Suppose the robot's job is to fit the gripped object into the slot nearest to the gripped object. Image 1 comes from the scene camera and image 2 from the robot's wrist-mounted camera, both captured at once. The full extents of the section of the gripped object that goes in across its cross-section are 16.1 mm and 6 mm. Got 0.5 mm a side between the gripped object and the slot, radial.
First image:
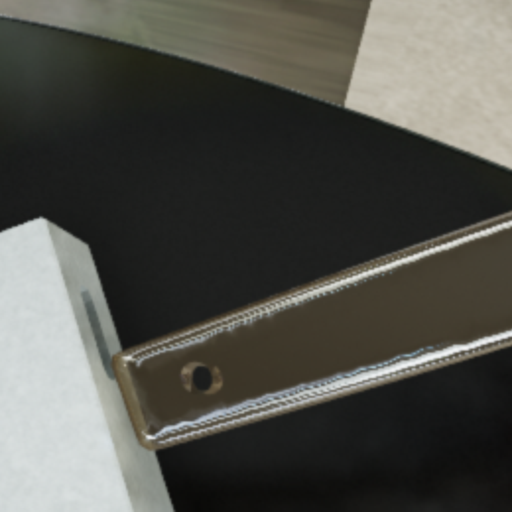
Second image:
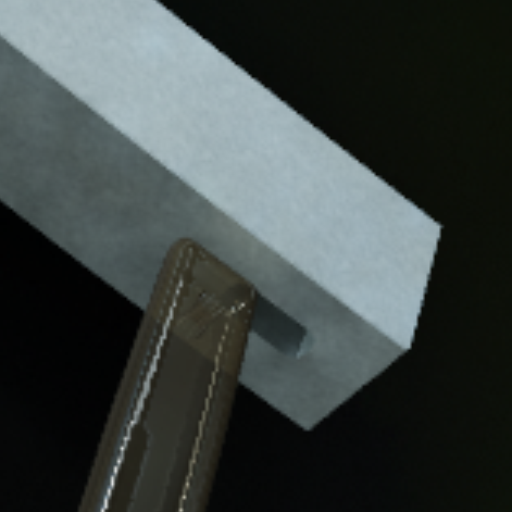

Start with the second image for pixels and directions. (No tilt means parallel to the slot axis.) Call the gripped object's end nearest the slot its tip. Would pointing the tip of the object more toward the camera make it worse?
No
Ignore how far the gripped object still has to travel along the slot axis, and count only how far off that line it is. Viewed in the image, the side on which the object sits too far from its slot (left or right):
Left
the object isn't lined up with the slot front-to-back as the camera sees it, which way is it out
forward, toward the camera
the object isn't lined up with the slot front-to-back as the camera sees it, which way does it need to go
back, away from the camera
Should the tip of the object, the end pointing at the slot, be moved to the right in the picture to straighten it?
Yes
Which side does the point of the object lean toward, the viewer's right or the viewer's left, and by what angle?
The viewer's left, 5.0°
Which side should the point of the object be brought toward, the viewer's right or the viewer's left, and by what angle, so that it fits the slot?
The viewer's right, 5.0°
